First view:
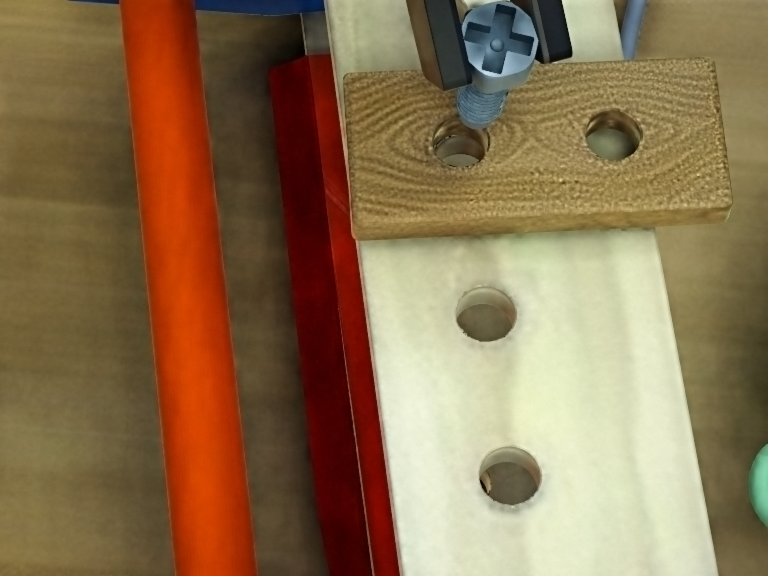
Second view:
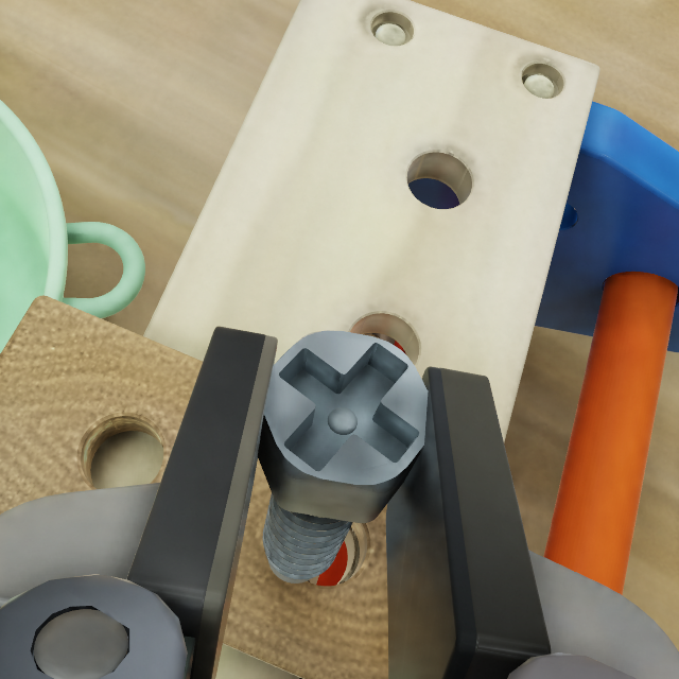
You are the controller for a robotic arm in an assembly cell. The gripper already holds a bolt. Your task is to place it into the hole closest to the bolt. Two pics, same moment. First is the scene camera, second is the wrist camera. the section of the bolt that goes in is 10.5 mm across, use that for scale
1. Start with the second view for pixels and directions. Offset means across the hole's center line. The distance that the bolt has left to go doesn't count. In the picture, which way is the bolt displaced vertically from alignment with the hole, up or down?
Down

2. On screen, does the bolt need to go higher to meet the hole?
Yes

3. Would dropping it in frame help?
No

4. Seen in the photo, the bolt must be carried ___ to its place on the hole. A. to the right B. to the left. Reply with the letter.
A

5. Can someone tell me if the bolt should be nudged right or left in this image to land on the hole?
It should be nudged right.

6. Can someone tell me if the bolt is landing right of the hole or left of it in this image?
It's landing left of it.

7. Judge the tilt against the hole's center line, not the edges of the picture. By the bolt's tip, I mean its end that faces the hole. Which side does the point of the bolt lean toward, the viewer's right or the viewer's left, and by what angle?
The viewer's left, 2°

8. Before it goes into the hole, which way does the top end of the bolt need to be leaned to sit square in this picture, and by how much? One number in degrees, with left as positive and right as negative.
2°

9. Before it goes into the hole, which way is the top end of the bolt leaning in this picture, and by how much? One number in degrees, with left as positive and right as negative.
-2°

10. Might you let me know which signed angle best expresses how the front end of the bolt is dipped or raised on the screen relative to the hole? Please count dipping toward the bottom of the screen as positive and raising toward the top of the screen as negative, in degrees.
+10°

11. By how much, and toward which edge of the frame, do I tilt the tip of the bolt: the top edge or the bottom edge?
10° toward the top edge

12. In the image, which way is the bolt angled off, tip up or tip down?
Tip down
